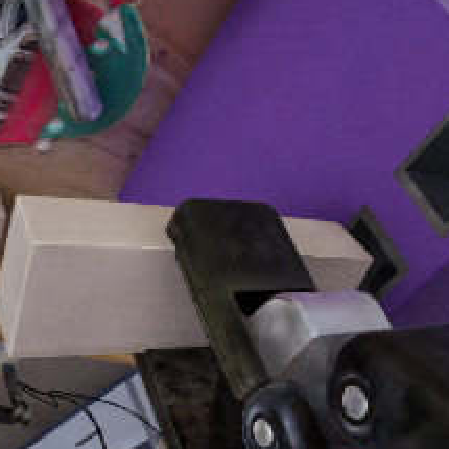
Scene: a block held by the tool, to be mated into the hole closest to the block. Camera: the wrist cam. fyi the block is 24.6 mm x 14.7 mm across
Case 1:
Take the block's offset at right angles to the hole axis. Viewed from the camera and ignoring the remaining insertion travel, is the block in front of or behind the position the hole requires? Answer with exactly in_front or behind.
in_front
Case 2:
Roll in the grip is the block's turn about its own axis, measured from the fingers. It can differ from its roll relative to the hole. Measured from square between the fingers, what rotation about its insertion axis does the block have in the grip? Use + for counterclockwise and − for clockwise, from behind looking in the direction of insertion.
15°
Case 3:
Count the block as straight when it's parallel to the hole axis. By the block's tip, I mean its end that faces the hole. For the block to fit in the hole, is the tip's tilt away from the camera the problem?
No
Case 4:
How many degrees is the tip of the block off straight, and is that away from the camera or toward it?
6°, toward the camera
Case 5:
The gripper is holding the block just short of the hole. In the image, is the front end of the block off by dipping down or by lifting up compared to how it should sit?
down
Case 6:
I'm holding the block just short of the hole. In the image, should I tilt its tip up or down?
Up
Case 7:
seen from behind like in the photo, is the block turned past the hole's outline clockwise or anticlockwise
anticlockwise
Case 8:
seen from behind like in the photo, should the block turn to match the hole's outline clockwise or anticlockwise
clockwise
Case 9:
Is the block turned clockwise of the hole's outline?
No.
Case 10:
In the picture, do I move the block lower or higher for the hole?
Move it higher in the picture.
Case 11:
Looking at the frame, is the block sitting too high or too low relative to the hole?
Too low
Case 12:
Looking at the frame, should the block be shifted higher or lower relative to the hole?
Higher
